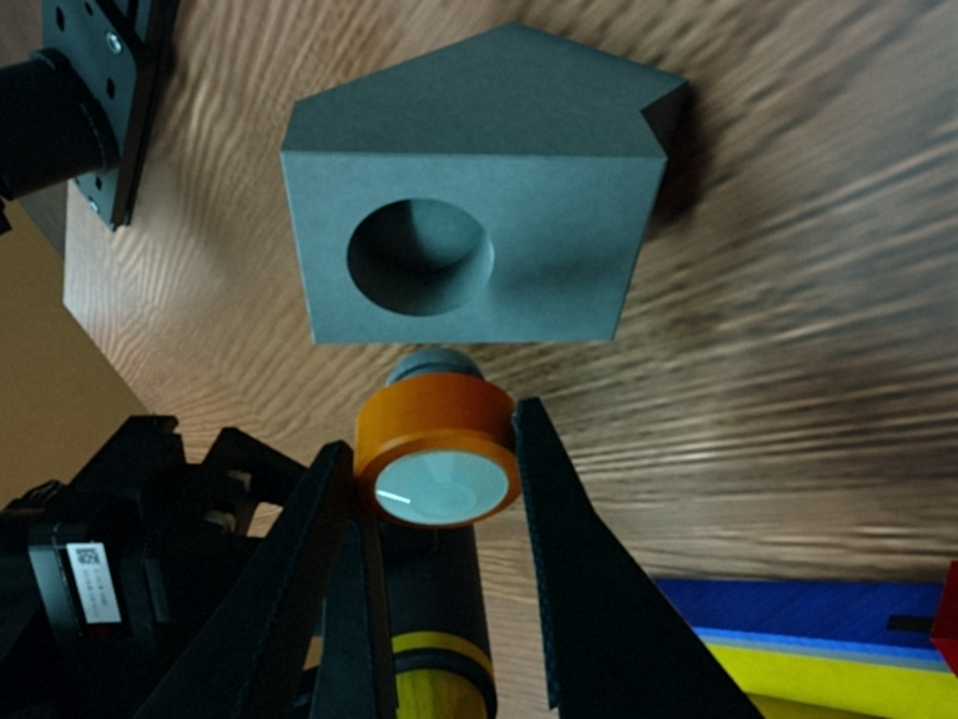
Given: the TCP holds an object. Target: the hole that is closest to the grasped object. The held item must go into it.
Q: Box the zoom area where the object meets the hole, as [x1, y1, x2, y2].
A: [150, 70, 670, 590]
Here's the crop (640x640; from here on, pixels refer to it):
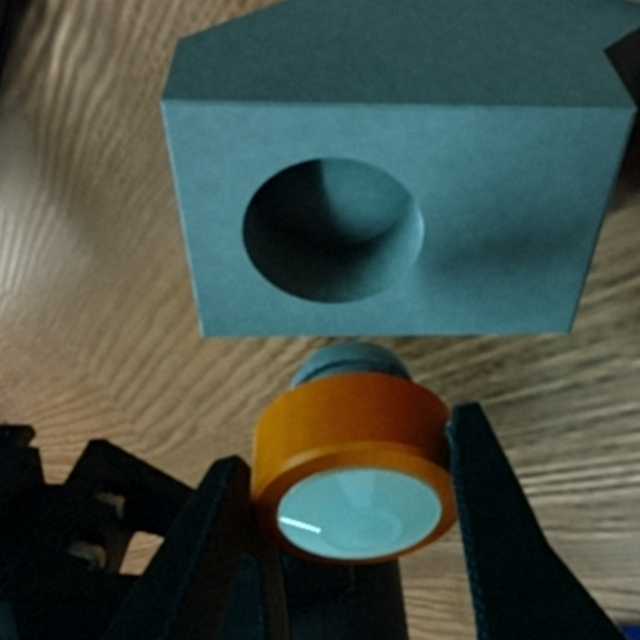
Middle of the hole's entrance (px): (333, 236)
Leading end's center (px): (352, 376)
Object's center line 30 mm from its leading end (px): (361, 530)
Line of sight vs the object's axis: 48 degrees
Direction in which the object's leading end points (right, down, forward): [-0.09, -0.72, 0.69]
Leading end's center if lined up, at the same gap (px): (336, 334)
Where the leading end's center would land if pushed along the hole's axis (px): (347, 278)
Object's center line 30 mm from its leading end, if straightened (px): (359, 529)
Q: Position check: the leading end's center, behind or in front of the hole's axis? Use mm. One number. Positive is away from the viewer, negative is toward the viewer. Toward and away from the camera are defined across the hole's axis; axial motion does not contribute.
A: 10
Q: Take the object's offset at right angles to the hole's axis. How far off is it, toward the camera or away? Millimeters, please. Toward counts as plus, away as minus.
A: -10 mm
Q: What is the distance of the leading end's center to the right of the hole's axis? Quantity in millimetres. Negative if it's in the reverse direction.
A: 2
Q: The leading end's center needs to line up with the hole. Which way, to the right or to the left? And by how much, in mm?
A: Left, 2 mm
